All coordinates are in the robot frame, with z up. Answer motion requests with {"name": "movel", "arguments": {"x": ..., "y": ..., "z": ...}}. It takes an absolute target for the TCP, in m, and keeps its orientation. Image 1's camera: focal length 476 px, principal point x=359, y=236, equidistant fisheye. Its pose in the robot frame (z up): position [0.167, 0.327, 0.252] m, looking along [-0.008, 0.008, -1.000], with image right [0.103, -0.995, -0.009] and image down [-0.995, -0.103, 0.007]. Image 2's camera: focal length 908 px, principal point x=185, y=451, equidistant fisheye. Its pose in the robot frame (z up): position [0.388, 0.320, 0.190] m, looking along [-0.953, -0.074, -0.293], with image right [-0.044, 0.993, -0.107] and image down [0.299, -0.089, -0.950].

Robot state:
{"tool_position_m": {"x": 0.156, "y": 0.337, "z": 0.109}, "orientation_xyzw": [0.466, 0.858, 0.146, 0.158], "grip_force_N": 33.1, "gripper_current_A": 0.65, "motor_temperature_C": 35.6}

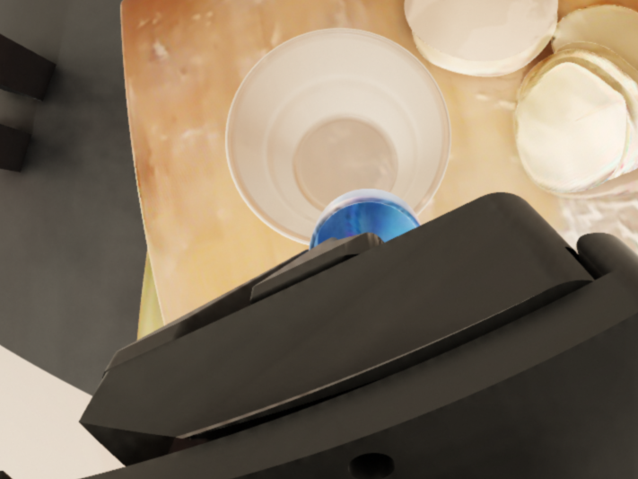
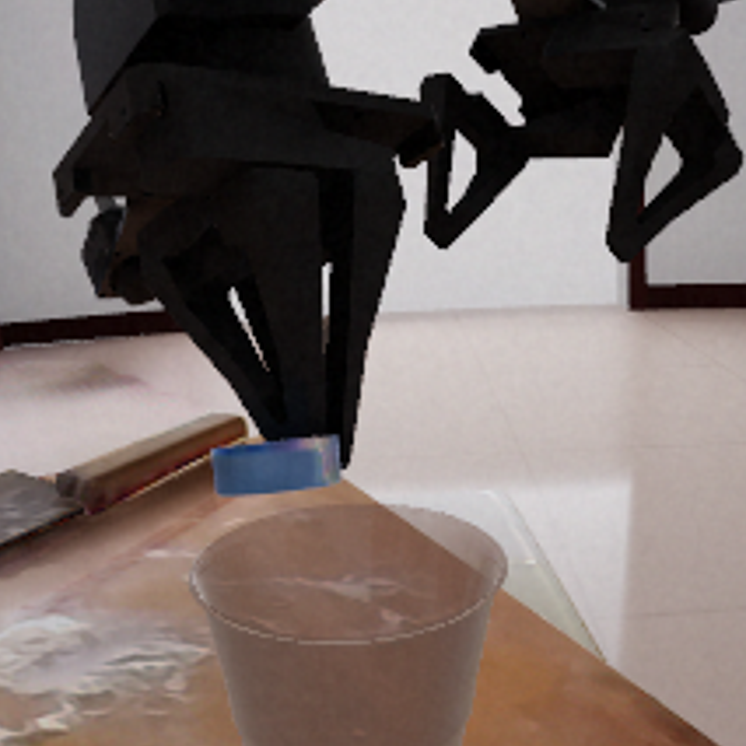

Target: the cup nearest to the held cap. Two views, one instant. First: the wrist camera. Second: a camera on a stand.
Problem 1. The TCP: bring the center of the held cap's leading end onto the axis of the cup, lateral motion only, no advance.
{"name": "movel", "arguments": {"x": 0.190, "y": 0.351, "z": 0.109}}
